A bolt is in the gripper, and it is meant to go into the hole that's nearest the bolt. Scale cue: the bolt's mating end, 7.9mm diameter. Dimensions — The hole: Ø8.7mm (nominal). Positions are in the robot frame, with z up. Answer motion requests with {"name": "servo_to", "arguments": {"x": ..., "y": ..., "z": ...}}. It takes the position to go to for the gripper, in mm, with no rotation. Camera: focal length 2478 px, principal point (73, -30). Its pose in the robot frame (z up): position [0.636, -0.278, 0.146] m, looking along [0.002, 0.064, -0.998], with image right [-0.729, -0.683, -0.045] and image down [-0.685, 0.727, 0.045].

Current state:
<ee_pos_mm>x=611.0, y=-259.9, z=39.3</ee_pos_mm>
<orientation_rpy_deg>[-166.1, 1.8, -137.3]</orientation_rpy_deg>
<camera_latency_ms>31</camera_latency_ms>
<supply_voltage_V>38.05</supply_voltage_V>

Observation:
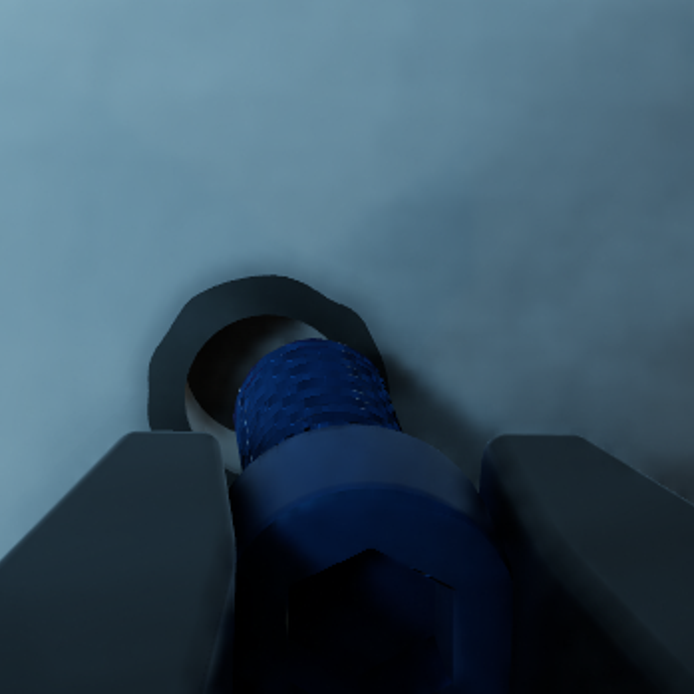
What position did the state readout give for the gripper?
x=611.0, y=-259.9, z=39.3

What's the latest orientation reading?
[-166.1, 1.8, -137.3]

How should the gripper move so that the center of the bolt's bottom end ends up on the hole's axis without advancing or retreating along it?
{"name": "servo_to", "arguments": {"x": 612.1, "y": -258.1, "z": 39.3}}

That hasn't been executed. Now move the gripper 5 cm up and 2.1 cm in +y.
{"name": "servo_to", "arguments": {"x": 611.0, "y": -238.9, "z": 89.3}}
